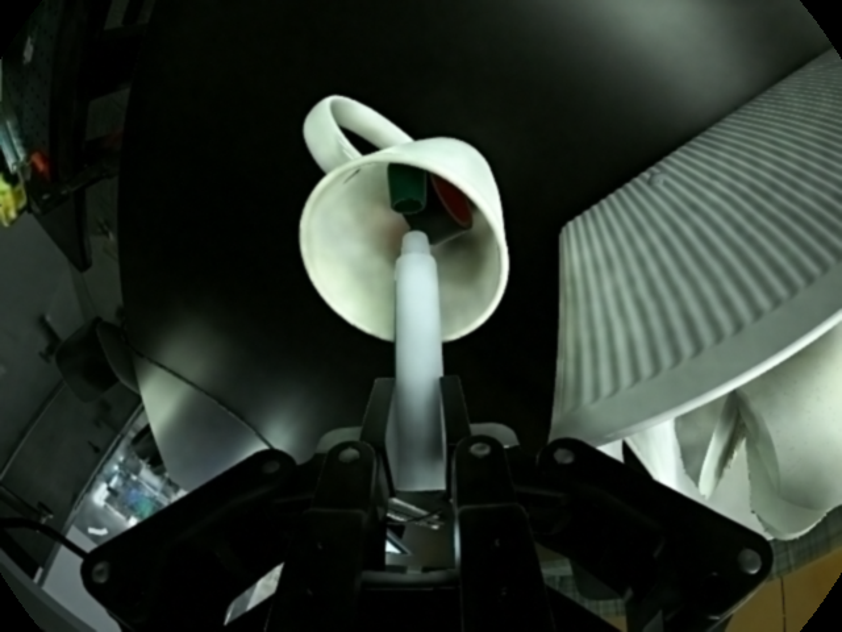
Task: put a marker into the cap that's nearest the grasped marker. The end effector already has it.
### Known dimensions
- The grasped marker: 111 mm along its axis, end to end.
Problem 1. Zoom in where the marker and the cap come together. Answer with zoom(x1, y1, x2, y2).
zoom(320, 190, 470, 340)
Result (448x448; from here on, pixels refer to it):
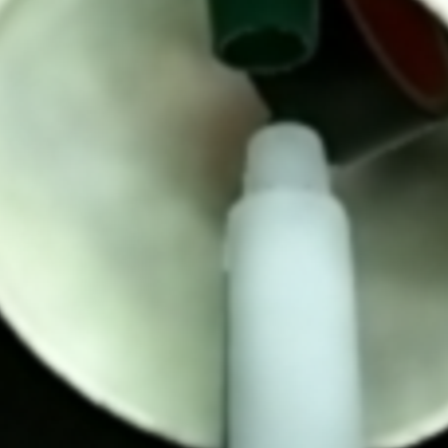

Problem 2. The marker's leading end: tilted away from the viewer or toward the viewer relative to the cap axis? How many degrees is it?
away, 17 degrees

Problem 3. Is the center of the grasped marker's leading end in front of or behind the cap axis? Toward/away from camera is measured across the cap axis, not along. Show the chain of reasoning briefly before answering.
Leading end at (284, 110), cap at (264, 50)
Gap along the axis ≈ 8.8 mm
Pushed straight in, it lands at (283, 59)
Its miss has a component of 10.3 px away from the viewer
Scale that way ≈ 2.93 px/mm
Offset = 10.3 / 2.93 = 3.5 mm
Final answer: behind
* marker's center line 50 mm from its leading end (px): (291, 403)
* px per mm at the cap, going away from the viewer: 3.0
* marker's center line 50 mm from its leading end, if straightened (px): (295, 432)
